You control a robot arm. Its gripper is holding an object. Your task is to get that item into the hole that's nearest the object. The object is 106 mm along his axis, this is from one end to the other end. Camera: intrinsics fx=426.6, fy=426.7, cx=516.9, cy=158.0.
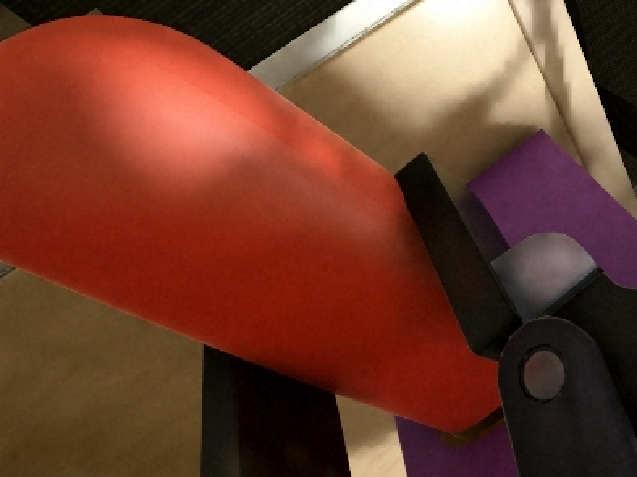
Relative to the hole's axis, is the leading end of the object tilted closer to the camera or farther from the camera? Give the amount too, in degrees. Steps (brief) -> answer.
If it were straight, the object would be seen about 32° from end-on
It's seen about 37° from end-on
Its back end leans 37 - 32 = 5° farther from the camera, so its leading end points closer to the camera
So: 5 degrees closer
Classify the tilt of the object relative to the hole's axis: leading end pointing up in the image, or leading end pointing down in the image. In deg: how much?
4 degrees up
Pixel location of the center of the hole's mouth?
x=507, y=364
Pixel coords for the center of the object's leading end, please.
x=499, y=361
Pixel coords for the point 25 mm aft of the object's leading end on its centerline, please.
x=439, y=328
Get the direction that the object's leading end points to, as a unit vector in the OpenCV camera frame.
[0.50, 0.59, 0.63]
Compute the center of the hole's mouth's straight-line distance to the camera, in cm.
12.7 cm
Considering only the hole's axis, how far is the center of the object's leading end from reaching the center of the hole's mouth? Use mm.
3.9 mm
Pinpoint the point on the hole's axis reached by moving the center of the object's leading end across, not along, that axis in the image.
x=500, y=359
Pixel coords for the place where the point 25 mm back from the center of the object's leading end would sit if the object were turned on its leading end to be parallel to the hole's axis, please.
x=449, y=325
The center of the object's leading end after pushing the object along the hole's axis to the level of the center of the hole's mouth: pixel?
x=505, y=366
